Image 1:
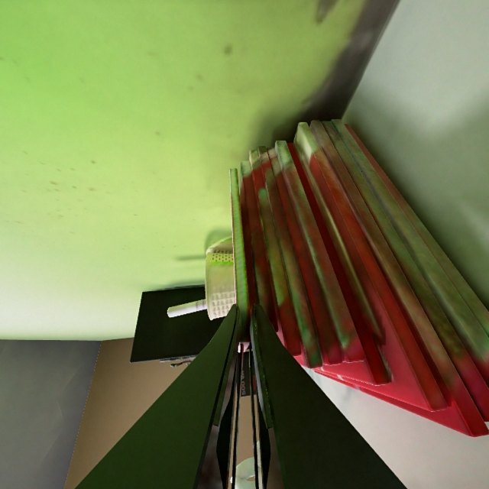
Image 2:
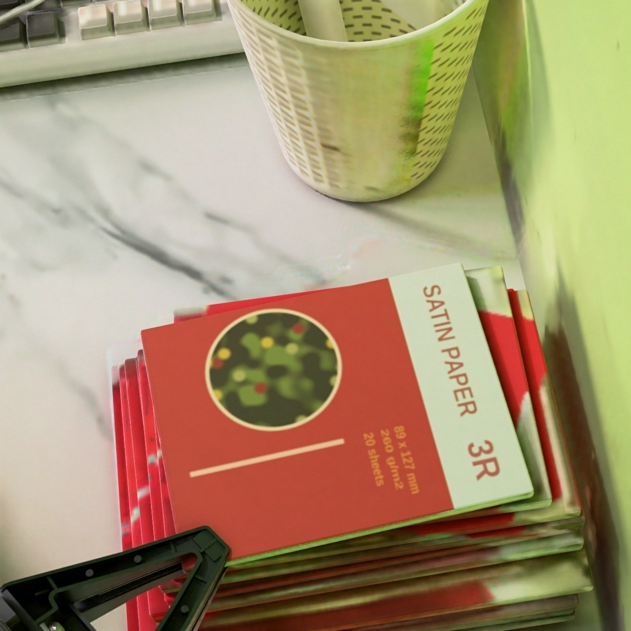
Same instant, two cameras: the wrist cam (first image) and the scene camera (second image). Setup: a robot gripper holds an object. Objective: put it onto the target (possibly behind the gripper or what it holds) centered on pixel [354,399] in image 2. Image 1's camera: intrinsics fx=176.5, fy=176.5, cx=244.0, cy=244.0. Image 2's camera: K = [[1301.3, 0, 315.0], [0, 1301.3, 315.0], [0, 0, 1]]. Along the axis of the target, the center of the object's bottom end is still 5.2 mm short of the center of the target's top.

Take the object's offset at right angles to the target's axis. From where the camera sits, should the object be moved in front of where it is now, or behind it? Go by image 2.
behind
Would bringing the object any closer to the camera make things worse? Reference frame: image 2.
Yes
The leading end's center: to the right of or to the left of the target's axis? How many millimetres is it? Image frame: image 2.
left, 10.1 mm
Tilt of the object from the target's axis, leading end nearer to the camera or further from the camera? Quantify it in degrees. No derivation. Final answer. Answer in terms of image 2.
0°
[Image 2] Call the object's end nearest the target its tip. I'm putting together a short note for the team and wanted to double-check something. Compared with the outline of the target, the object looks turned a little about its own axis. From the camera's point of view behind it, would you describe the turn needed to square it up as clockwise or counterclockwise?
Clockwise
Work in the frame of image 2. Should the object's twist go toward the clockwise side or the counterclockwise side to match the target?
clockwise
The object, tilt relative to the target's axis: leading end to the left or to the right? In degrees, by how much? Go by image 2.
left, 1°
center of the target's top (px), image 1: (245, 255)
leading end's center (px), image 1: (241, 262)
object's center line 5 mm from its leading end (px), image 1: (236, 263)
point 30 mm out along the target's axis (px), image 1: (215, 257)
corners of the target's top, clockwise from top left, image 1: (240, 160), (263, 334), (249, 336), (238, 226)
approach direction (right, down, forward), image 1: [0.99, -0.07, 0.08]
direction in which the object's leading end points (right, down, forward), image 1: [1.00, -0.05, 0.07]
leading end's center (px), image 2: (330, 414)
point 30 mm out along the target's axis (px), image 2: (352, 369)
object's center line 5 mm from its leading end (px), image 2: (330, 409)
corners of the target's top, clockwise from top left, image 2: (171, 308), (502, 263), (554, 500), (191, 550)
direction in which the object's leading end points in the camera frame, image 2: [0.03, 0.46, 0.89]
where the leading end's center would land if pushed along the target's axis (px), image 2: (331, 419)
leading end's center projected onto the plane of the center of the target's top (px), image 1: (247, 262)
